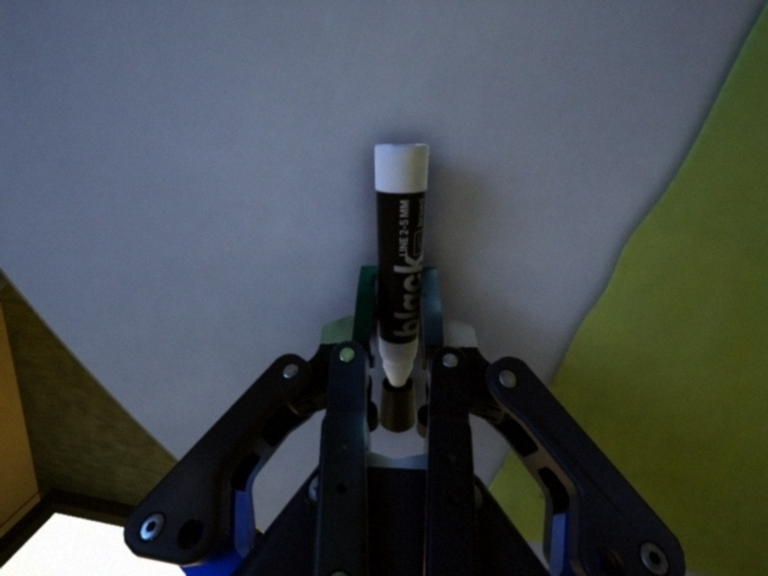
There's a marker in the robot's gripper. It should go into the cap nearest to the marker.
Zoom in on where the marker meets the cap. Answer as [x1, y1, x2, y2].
[340, 300, 460, 420]
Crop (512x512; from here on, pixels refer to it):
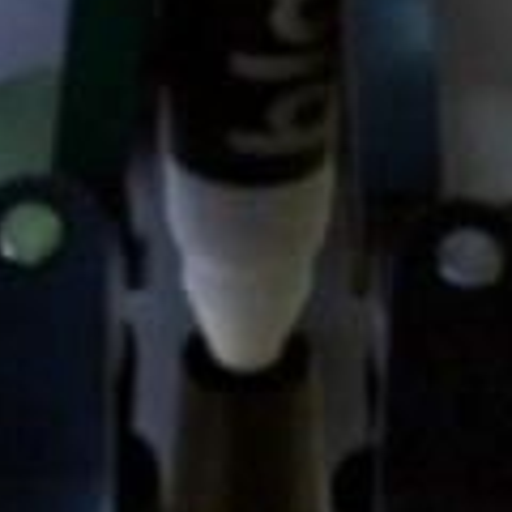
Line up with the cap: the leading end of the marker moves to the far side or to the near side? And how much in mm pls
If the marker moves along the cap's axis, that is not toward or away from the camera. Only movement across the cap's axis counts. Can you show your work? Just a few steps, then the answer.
Leading end at (245, 345), cap at (246, 356)
Gap along the axis ≈ 2.7 mm
Pushed straight in, it lands at (245, 365)
Its miss has a component of 8.8 px to the near side
Scale that way ≈ 5.4 px/mm
Offset = 8.8 / 5.4 = 1.6 mm
=> 1.6 mm to the far side
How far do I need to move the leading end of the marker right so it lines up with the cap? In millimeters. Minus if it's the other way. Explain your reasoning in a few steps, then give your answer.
Leading end at (245, 345), cap at (246, 356)
Gap along the axis ≈ 2.7 mm
Pushed straight in, it lands at (245, 365)
Its miss has a component of 1.0 px left
Scale that way ≈ 8.48 px/mm
Offset = 1.0 / 8.48 = 0.1 mm
=> +0.1
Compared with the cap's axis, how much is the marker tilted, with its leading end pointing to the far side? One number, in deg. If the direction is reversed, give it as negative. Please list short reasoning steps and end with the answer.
If it were straight, the marker would be seen about 53° from end-on
It's seen about 48° from end-on
Its rear end leans 53 - 48 = 5° to the near side, so its leading end points to the far side
=> +5
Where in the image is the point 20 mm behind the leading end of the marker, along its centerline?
(247, 204)
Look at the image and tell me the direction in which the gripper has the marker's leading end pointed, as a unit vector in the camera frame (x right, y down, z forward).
[0.01, 0.90, 0.43]
